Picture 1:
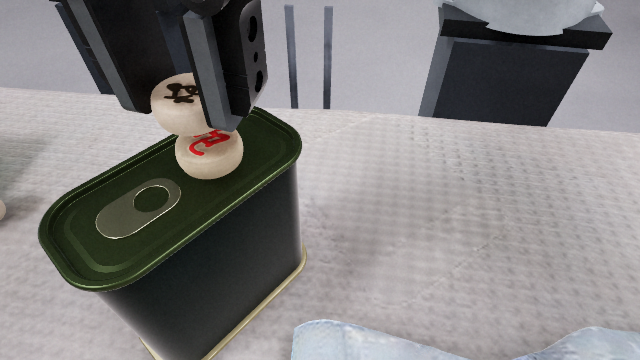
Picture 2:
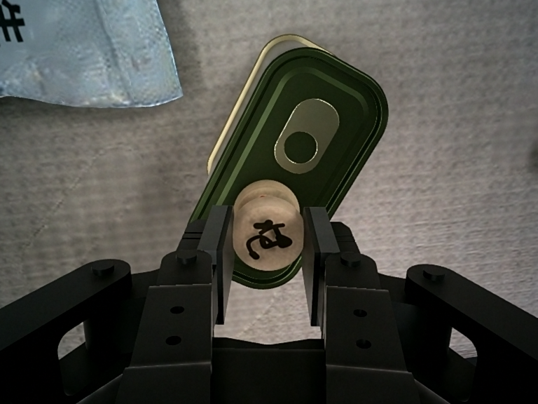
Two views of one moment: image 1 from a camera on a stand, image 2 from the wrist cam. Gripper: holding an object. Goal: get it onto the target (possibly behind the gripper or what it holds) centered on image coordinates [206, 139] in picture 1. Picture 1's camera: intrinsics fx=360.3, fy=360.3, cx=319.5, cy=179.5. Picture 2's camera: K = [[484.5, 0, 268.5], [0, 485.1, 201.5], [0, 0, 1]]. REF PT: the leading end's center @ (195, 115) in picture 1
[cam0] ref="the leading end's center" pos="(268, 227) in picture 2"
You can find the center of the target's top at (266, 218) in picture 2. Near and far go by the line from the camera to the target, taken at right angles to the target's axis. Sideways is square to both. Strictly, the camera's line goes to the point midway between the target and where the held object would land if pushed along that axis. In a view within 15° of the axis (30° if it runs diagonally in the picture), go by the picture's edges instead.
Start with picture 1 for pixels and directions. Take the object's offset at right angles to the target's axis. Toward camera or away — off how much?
1.5 mm toward the camera.
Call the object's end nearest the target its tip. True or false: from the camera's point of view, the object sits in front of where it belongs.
True
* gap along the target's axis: 1.23 cm
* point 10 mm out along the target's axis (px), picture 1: (200, 117)
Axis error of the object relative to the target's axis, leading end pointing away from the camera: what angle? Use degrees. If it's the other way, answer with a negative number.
0.0
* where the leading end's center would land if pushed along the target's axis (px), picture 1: (203, 142)
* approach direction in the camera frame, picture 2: [-0.03, -0.37, 0.93]
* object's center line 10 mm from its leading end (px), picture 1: (188, 90)
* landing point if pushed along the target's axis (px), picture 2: (267, 212)
